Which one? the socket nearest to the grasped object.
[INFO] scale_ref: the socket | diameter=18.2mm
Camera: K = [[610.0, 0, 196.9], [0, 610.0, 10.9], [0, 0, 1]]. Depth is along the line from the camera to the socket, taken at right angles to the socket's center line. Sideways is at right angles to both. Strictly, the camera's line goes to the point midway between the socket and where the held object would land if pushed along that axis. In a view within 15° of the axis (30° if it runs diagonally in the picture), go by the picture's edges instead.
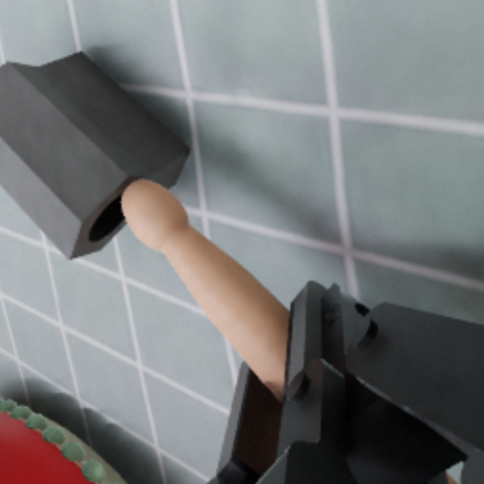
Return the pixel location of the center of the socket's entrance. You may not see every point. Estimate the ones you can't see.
(113, 215)
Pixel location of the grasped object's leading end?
(129, 187)
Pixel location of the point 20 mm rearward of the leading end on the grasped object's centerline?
(181, 242)
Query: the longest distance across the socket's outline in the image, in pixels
69 px
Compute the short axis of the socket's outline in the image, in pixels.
21 px
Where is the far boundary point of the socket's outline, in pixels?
(121, 222)
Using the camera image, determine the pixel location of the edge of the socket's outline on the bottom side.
(90, 241)
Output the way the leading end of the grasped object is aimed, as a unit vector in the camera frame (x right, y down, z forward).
[-0.70, -0.58, 0.42]
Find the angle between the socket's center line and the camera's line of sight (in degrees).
71 degrees
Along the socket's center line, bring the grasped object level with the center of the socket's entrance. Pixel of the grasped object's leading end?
(126, 184)
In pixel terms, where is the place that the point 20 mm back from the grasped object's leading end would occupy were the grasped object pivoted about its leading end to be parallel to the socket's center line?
(183, 239)
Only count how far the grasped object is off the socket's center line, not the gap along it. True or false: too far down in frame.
False
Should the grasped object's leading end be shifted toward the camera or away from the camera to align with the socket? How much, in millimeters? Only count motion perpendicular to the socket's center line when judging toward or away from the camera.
Away, 9.2 mm
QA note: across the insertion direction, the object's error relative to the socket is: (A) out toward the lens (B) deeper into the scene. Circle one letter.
A
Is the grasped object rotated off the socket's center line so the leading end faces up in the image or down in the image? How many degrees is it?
Up, 3 degrees
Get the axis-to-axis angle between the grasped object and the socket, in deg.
3 degrees
